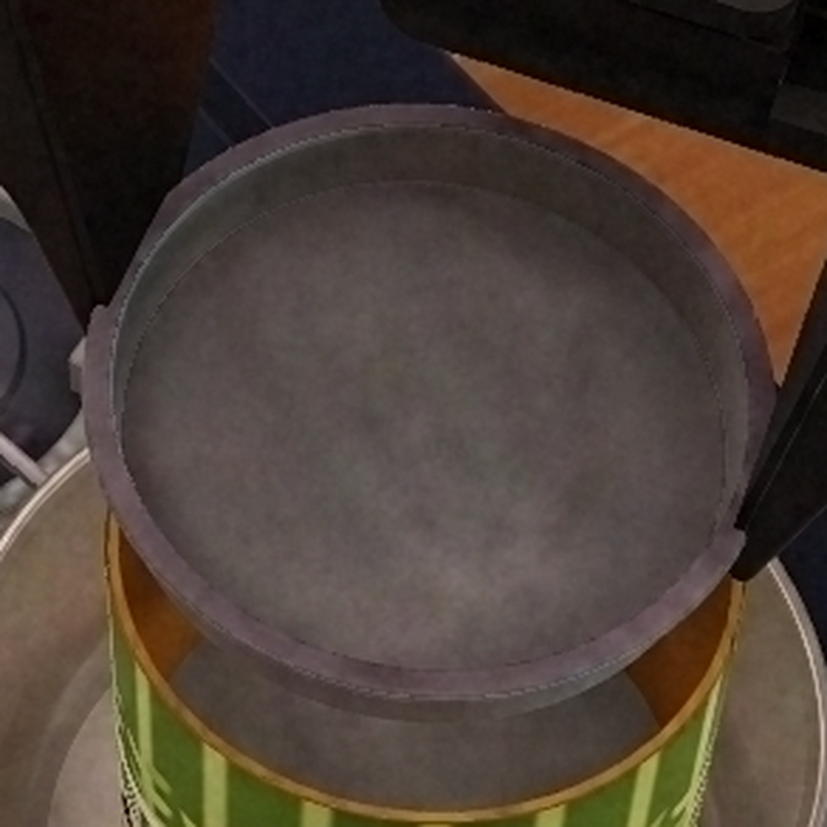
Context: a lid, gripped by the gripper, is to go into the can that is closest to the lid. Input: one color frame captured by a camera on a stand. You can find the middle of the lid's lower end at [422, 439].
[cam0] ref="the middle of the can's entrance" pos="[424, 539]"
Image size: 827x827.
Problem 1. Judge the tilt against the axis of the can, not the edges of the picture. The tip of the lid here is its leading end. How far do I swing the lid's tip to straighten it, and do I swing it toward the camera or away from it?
6.1°, toward the camera
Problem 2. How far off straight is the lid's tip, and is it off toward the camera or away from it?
6.1°, away from the camera
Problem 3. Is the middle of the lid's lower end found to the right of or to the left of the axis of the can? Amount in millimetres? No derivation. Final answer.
1.1 mm left
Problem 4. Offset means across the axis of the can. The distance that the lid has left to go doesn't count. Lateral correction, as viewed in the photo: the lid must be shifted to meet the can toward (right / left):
Right
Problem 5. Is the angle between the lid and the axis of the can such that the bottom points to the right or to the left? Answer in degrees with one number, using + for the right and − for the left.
-1.6
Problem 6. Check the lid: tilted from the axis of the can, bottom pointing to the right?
No
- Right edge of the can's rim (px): [734, 571]
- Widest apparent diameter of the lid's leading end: 623 px
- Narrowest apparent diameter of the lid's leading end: 532 px
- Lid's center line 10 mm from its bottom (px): [430, 383]
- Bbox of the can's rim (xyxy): [120, 305, 732, 808]
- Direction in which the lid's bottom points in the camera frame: [-0.02, 0.59, 0.80]
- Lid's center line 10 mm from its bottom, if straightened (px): [428, 374]
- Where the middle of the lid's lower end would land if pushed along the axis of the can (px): [413, 536]
